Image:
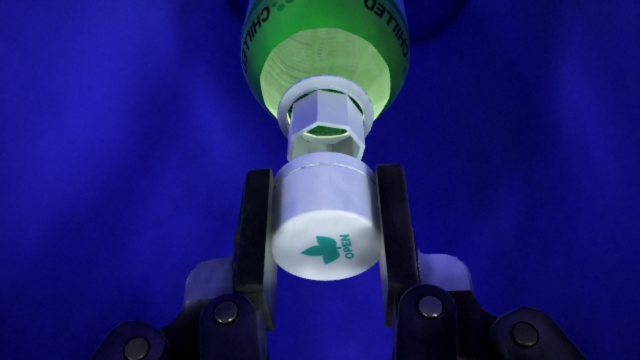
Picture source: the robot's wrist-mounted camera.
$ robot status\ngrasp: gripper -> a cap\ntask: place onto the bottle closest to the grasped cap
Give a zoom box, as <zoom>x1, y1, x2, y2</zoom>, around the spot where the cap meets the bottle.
<zoom>170, 90, 410, 330</zoom>
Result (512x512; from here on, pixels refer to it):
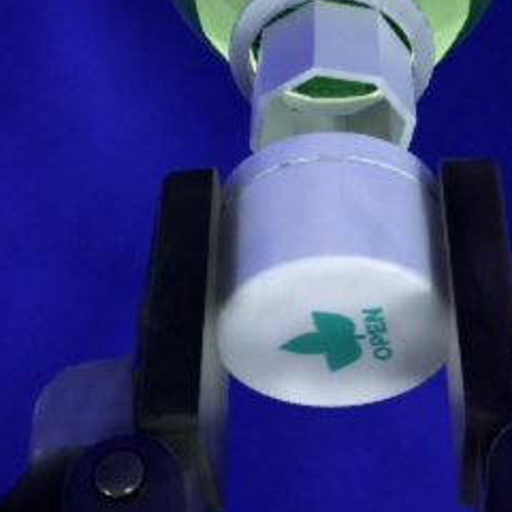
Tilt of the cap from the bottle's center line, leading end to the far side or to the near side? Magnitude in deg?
near side, 5 degrees
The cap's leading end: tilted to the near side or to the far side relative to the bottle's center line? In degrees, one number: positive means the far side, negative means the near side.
-5
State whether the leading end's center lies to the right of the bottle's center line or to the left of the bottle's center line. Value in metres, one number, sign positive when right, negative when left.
-0.0003
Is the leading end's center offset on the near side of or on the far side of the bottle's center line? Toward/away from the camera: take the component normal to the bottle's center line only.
near side
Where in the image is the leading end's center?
[331, 212]
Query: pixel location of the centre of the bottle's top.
[332, 134]
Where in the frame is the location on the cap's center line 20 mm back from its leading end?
[335, 336]
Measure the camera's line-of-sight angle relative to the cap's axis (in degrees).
48 degrees
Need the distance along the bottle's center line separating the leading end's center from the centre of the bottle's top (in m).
0.0212 m
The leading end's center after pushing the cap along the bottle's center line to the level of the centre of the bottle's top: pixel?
[330, 110]
